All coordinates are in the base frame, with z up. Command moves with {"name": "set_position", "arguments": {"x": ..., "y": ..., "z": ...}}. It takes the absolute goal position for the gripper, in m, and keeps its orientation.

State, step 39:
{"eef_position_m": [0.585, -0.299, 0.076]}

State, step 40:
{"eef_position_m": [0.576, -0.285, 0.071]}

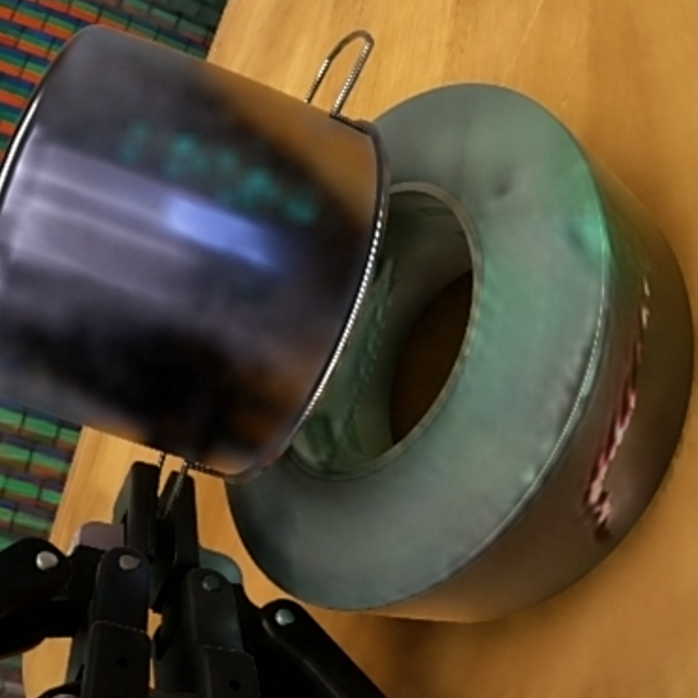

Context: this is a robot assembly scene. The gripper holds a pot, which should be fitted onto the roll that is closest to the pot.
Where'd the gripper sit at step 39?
[0.585, -0.299, 0.076]
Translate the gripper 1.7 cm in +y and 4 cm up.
{"name": "set_position", "arguments": {"x": 0.576, "y": -0.268, "z": 0.111}}
